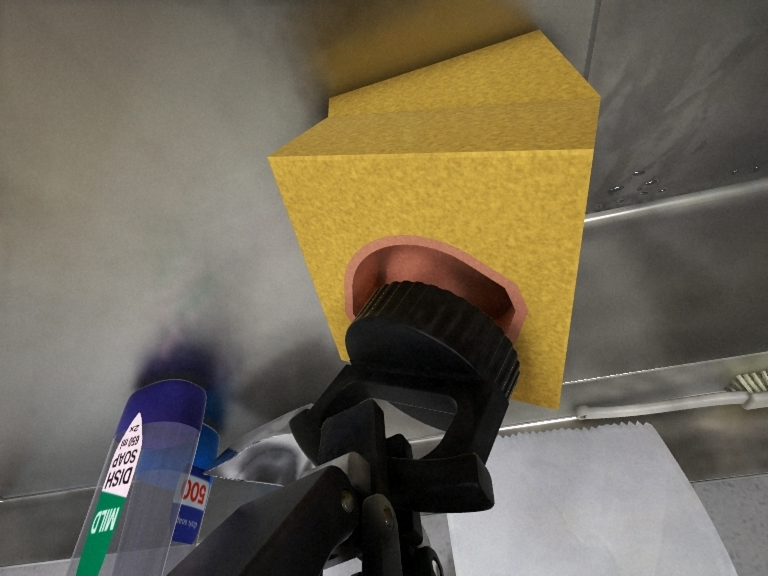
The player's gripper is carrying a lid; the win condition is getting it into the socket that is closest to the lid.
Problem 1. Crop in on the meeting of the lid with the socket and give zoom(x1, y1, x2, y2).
zoom(240, 160, 650, 570)
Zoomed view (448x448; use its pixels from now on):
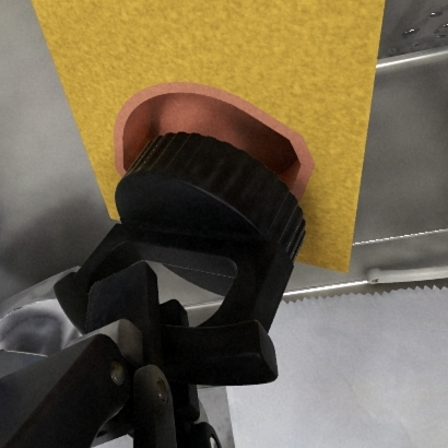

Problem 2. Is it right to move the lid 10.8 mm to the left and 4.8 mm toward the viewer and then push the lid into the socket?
Not yet. Tilt the lid's tail end 6° to the right and 7° toward the viewer, pivoting on its leading end. Then make that move, and guide it straight in.

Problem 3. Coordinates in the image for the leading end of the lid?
(217, 199)

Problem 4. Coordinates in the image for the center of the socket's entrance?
(201, 166)

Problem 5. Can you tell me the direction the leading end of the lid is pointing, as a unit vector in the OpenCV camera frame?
[0.51, -0.65, 0.57]

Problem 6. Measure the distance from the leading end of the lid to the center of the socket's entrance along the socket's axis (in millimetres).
7.6

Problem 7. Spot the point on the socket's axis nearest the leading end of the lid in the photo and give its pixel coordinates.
(194, 179)

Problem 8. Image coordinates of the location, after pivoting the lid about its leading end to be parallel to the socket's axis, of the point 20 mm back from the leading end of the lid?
(199, 239)

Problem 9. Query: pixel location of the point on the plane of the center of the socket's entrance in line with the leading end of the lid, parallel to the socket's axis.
(222, 185)

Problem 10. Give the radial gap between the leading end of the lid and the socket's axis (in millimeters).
11.8
